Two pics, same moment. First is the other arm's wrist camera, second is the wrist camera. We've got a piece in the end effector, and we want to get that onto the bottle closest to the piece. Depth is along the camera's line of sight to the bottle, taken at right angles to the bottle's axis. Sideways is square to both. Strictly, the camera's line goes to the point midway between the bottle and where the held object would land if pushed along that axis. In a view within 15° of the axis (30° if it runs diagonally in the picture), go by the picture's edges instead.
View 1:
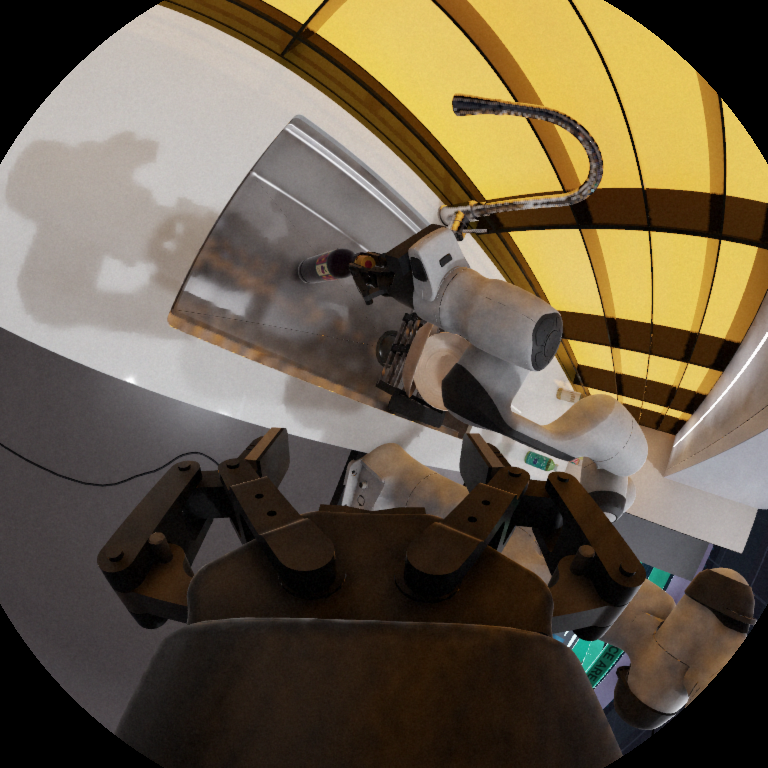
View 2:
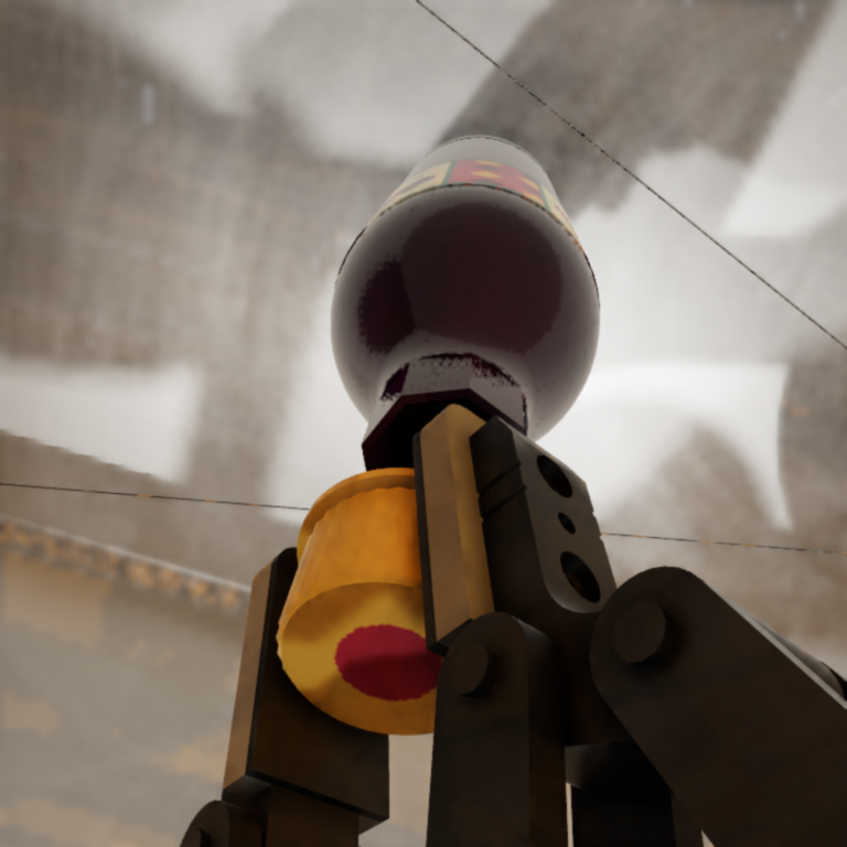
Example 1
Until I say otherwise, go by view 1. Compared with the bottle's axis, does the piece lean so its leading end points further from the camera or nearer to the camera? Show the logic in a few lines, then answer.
Leading end at (362, 264)
10 mm back along its center line: (365, 264)
If it were straight, that would be at (365, 263)
The difference has a component of 0.5 px nearer to the camera
At about 0.47 px/mm, that's 0.5 / 0.47 = 1.1 mm
Its tail end leans asin(1.1 / 10) = 6° that way, so its leading end points further from the camera
=> further
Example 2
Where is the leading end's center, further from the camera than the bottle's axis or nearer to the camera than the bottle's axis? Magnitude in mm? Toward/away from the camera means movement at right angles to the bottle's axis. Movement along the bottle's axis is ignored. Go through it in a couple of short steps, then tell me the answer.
View 1: leading end at (362, 264), bottle at (363, 259)
View 2: leading end at (409, 559), bottle at (446, 467)
Let g be the gap along the axis, d the offset away from view 1's camera, and s the offset downward in view 1
s ≈ 8.5 mm
In view 1 it looks -3.3 mm out along the axis: 0.59 g + 0.81 d - 0.01 s = -3.3
In view 2 it looks 14.0 mm out along the axis: 0.45 g - 0.45 d + 0.77 s = 14.0
Solving: g = 7.3 mm, d = -9.3 mm
=> 9.3 mm nearer
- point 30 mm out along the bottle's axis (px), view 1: (373, 257)
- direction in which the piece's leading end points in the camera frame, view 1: [-0.57, -0.36, 0.74]
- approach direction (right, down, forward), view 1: [-0.63, -0.21, 0.75]
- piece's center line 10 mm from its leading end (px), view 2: (399, 607)
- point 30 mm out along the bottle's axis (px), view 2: (432, 582)
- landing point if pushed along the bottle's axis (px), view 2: (413, 533)
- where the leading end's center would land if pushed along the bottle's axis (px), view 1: (359, 264)
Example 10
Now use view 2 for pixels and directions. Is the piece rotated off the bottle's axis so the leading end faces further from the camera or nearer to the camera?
nearer
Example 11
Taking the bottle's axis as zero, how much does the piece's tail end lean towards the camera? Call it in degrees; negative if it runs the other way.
-9
